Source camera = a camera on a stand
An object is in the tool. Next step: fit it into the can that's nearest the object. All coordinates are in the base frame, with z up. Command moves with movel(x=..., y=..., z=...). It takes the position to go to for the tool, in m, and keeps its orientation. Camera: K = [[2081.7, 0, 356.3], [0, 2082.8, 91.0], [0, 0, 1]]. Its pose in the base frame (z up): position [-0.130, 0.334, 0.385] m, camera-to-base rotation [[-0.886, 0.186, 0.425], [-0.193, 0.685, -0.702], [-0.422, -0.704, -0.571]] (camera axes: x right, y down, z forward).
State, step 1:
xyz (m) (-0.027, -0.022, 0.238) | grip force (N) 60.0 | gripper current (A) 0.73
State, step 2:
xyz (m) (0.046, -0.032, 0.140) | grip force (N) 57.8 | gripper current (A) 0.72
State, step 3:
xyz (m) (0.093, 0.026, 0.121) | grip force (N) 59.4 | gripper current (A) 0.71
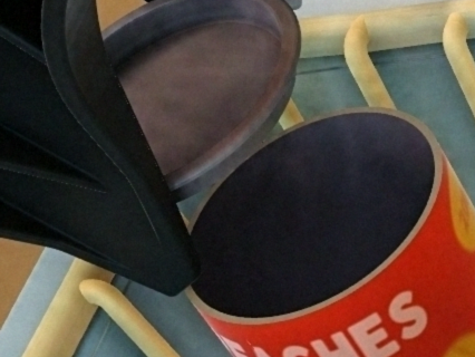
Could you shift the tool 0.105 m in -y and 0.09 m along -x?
movel(x=0.003, y=-0.079, z=0.121)
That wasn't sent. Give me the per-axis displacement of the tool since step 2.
(0.047, 0.058, -0.019)
